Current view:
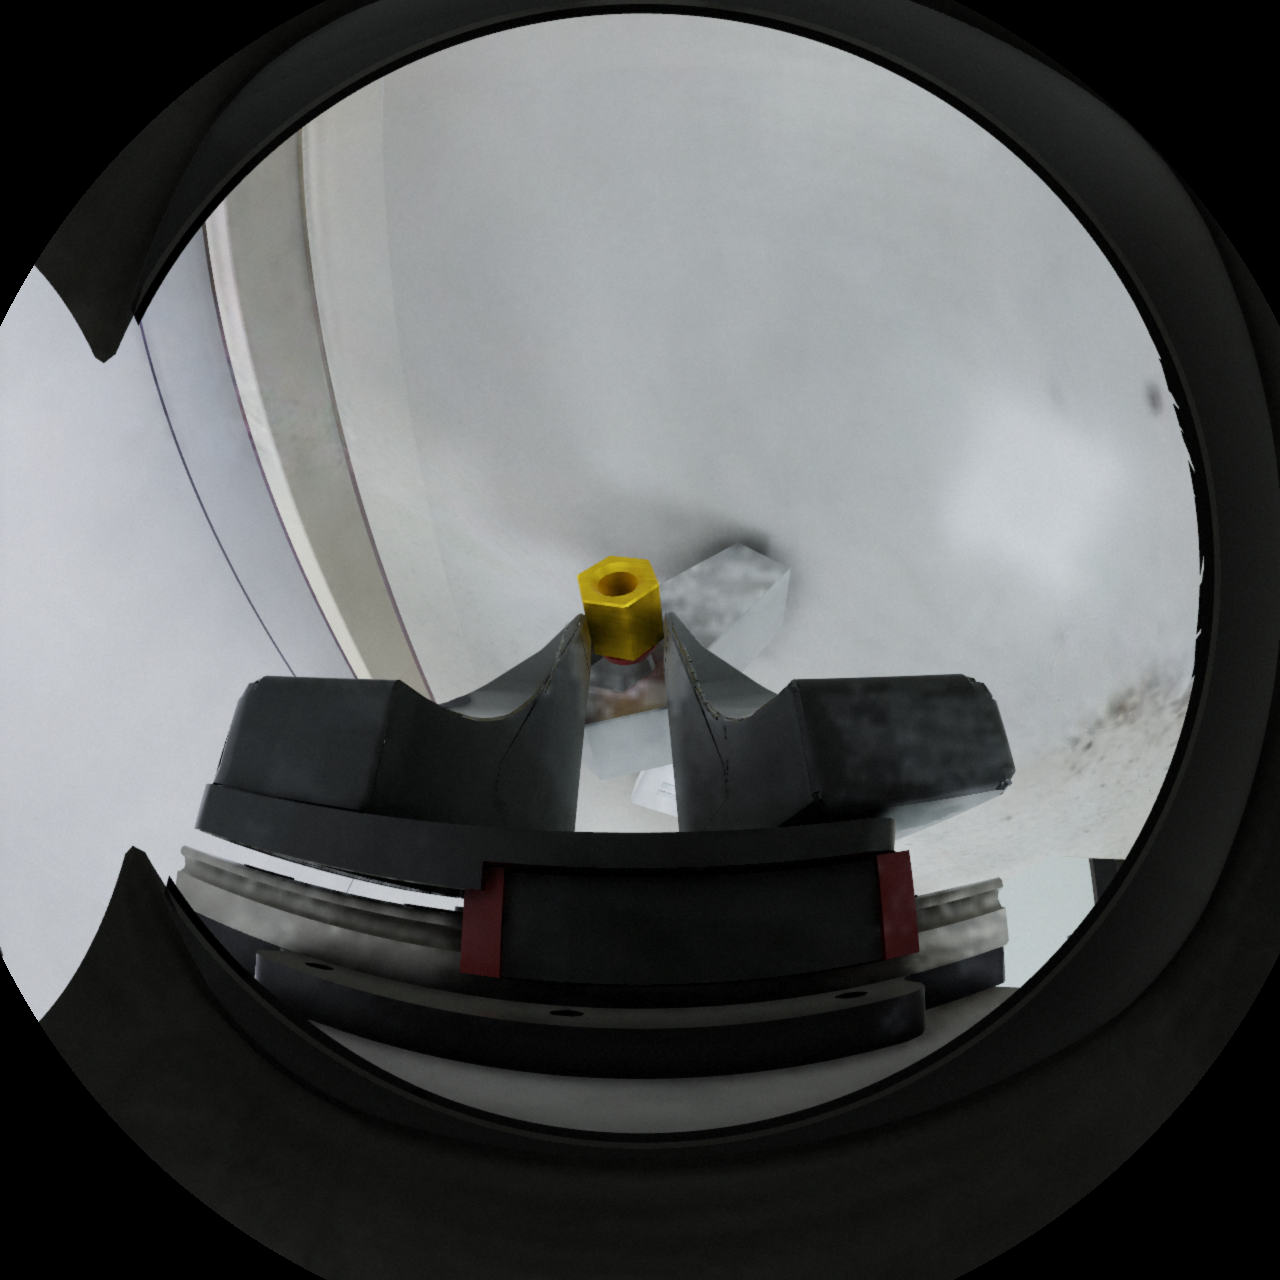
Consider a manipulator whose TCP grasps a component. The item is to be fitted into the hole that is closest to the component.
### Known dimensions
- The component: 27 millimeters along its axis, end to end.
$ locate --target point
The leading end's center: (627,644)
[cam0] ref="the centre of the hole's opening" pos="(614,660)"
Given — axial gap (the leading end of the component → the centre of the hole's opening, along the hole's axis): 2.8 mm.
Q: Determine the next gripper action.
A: Shift the component 4.9 mm to the left and 3.3 mm toward the viewer. Then slide it straight in.
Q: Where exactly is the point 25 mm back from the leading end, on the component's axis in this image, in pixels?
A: (617,584)
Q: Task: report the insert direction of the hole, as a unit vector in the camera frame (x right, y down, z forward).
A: [0.08, 0.71, 0.70]
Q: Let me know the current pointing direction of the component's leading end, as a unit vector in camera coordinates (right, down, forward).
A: [0.10, 0.70, 0.71]
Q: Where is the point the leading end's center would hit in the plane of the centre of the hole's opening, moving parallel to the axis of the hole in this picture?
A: (628,650)
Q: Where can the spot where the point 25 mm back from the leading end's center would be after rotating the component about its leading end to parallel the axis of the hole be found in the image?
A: (618,583)
